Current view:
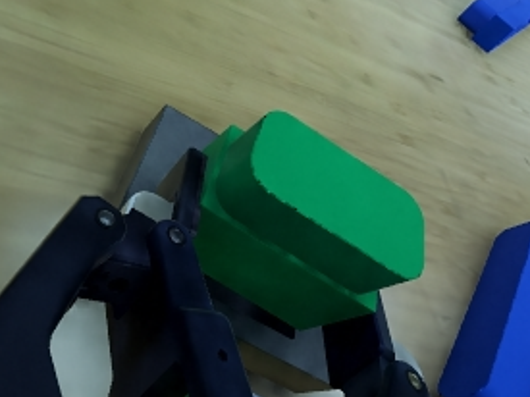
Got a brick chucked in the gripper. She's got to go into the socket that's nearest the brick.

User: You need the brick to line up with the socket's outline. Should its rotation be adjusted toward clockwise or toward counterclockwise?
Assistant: It should be adjusted toward counterclockwise.
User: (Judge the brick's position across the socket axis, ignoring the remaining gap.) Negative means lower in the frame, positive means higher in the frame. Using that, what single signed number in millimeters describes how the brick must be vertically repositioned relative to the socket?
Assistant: -2 mm
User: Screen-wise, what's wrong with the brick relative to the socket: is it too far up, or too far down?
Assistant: It's too far up on the screen.
